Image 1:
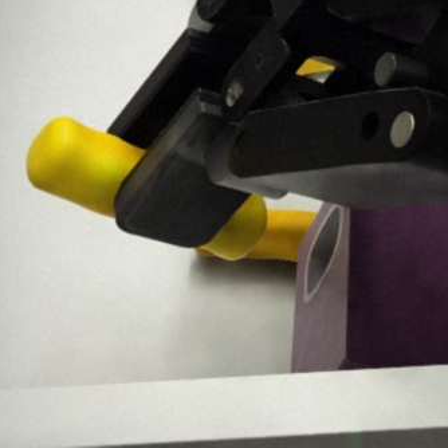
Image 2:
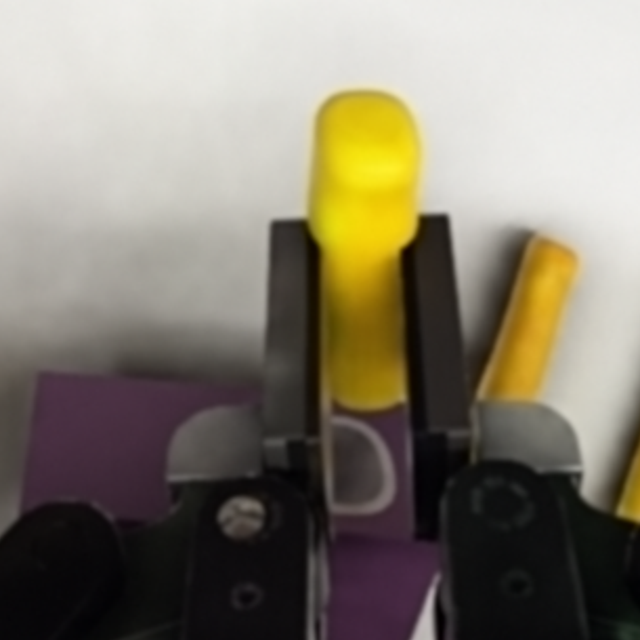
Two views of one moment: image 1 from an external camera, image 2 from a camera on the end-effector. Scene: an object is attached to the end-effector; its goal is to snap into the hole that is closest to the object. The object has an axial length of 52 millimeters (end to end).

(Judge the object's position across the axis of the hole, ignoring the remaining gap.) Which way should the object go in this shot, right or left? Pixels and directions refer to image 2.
It should go left.

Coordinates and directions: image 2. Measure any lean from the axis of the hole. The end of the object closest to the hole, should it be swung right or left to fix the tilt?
It should be swung left.

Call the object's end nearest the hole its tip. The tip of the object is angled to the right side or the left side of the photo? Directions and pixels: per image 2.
It is angled to the right side.

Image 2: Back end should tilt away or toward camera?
away

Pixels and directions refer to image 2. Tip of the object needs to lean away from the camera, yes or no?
No

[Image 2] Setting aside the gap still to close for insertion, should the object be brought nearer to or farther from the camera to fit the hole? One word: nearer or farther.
nearer

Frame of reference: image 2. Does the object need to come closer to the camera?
Yes.
